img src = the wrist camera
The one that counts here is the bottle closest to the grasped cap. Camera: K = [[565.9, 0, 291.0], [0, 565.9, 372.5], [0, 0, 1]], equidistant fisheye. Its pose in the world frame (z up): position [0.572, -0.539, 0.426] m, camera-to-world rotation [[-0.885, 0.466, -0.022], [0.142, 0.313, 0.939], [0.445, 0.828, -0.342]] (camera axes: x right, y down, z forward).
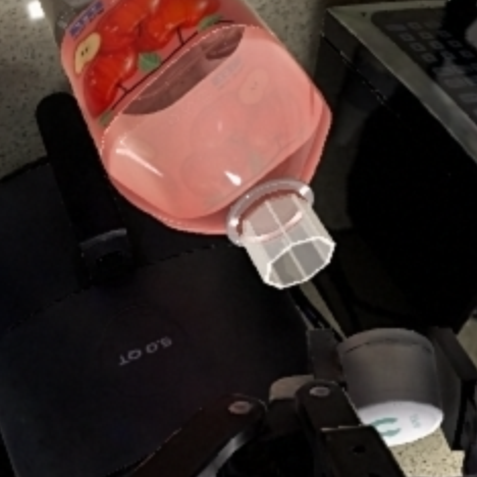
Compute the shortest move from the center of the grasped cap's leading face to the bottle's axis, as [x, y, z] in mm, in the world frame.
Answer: [6.9, -0.2, 0.0]
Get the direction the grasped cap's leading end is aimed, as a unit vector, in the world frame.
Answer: [-0.38, 0.21, -0.90]
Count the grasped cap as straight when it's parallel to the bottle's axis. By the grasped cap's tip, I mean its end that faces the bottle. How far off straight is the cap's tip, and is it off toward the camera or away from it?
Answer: 16°, away from the camera
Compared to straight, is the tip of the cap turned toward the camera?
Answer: No
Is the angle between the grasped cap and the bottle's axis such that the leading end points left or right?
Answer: right
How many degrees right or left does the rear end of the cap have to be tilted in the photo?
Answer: 20° right.
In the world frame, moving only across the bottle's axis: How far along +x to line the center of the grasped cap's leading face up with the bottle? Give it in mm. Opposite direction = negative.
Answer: +7
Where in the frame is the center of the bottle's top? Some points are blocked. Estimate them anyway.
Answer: [299, 263]
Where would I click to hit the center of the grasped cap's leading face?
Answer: [382, 356]
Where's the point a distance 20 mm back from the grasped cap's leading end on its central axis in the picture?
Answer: [390, 416]
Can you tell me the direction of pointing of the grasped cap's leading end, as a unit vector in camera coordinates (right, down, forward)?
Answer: [-0.04, -0.86, 0.51]
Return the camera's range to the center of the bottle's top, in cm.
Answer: 18.6 cm
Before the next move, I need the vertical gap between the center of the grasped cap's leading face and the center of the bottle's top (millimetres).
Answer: 41 mm
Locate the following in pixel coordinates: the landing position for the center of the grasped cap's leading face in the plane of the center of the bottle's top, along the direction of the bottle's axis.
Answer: [318, 254]
